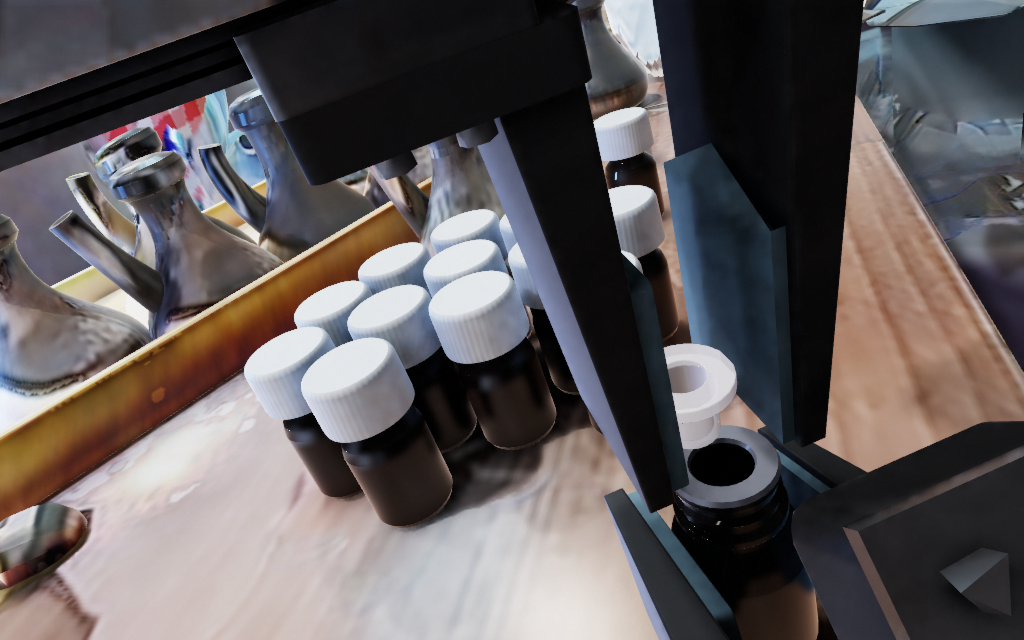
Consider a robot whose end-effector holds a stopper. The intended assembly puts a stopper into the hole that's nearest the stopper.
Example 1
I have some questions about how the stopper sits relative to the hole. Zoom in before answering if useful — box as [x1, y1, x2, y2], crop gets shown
[620, 300, 830, 510]
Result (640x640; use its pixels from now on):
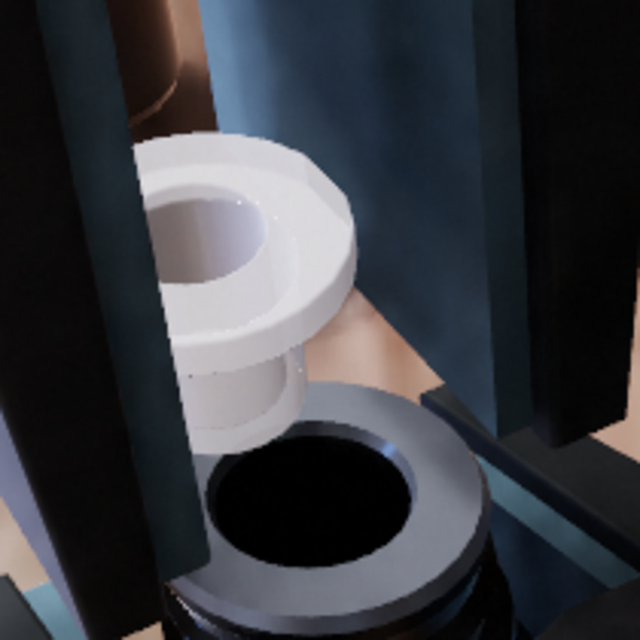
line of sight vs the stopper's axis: 44°
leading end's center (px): x=217, y=390

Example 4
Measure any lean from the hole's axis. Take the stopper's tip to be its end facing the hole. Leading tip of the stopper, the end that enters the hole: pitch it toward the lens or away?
Toward the lens
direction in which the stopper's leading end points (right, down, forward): [0.28, 0.79, 0.55]
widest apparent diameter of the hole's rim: 200 px
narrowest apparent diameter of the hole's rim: 137 px
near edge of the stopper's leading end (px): x=229, y=456
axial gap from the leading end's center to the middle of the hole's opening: 5.3 mm

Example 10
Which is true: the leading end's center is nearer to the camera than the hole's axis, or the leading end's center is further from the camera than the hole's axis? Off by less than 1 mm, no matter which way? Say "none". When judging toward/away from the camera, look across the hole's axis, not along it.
further
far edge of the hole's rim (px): x=293, y=426
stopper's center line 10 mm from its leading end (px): x=194, y=264
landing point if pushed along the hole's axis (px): x=232, y=457
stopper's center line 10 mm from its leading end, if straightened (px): x=187, y=255

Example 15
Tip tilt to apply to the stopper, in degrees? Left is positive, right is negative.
-2°

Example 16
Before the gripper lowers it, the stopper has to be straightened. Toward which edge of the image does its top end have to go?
Left
